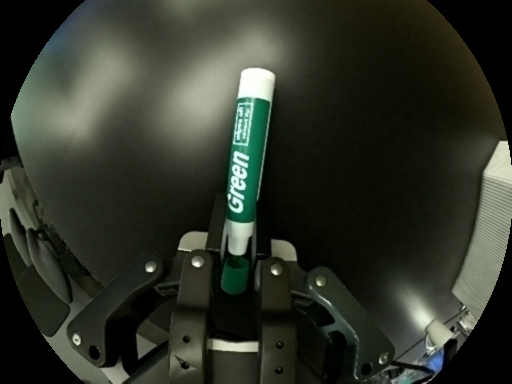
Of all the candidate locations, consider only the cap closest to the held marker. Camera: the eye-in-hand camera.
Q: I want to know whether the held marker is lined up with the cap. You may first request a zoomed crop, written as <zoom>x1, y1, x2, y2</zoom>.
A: <zoom>190, 200, 290, 300</zoom>
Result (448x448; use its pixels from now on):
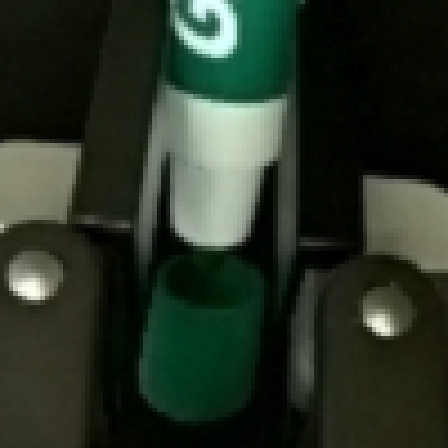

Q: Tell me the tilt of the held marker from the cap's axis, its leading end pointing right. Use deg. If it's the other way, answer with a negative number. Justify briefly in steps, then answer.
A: Leading end at (207, 267)
30 mm back along its center line: (226, 79)
If it were straight, that would be at (224, 79)
The difference has a component of 2.1 px right
At about 7.78 px/mm, that's 2.1 / 7.78 = 0.3 mm
Its tail end leans asin(0.3 / 30) = 1° that way, so its leading end points left
So: -1

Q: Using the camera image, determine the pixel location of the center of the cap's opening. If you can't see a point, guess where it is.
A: (211, 279)

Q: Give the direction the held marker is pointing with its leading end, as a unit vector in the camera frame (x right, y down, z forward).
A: [-0.13, 0.96, 0.24]

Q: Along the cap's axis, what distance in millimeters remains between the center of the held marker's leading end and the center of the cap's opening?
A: 2.7 mm

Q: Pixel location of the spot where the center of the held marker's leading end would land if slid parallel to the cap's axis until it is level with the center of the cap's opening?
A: (206, 281)

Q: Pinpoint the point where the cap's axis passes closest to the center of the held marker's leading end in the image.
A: (212, 265)
